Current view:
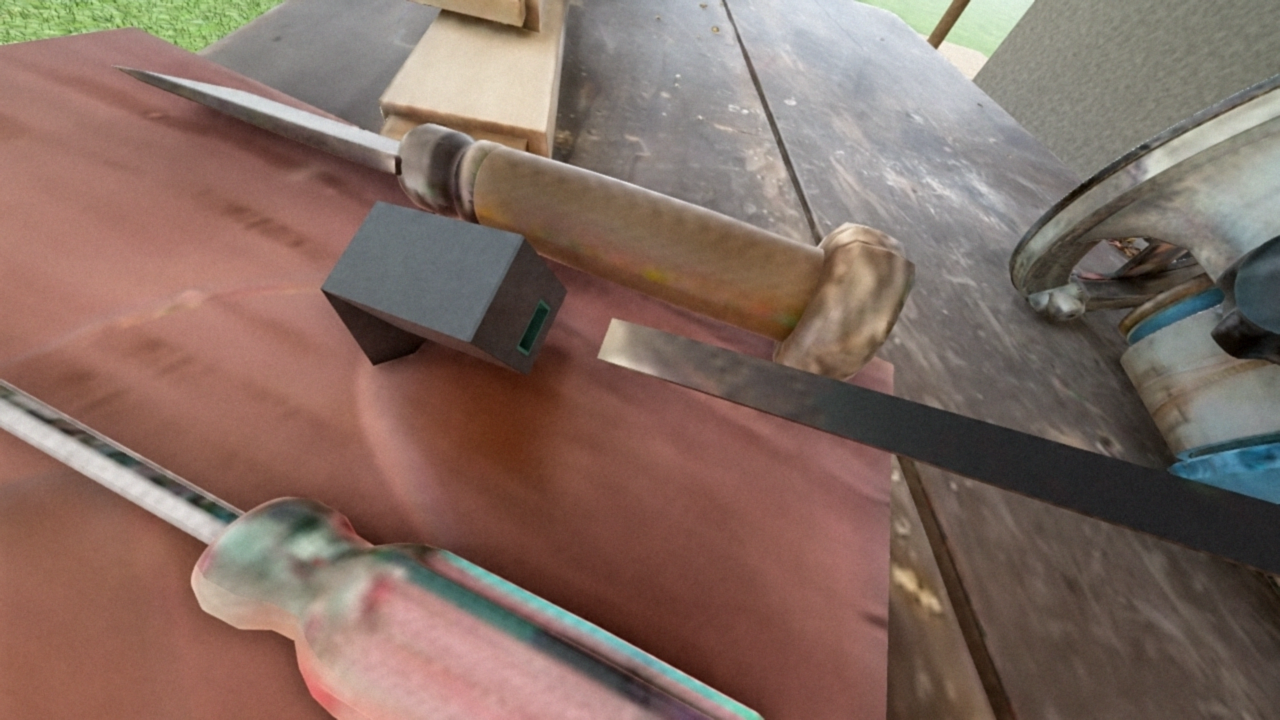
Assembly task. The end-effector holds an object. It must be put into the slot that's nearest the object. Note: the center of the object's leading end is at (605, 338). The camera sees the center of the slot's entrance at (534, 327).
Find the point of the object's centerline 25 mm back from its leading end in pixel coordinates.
(730, 376)

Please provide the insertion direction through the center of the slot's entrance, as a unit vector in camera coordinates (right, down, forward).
[-0.91, -0.29, 0.31]

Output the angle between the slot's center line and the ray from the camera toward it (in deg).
56

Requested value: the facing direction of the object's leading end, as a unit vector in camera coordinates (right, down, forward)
[-0.92, -0.29, 0.28]

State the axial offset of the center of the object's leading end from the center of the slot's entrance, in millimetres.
15.6

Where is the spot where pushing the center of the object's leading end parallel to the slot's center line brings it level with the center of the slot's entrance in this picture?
(539, 317)

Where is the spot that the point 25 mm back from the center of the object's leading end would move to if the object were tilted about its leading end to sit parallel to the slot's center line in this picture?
(729, 377)

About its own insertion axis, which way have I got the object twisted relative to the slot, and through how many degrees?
Counterclockwise, through 4 degrees.

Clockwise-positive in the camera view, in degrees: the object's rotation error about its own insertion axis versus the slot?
-4°

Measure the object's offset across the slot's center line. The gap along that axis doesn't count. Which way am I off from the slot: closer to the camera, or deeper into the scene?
Deeper into the scene.

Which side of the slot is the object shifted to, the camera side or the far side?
The far side, 0.8 mm.

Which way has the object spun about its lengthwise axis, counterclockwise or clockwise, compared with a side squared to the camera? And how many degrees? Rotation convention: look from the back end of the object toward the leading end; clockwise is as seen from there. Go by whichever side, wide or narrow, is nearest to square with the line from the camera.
11 deg clockwise

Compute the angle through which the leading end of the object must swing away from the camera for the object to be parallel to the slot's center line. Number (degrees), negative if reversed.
2

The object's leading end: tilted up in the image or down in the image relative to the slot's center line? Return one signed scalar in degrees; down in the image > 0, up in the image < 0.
1
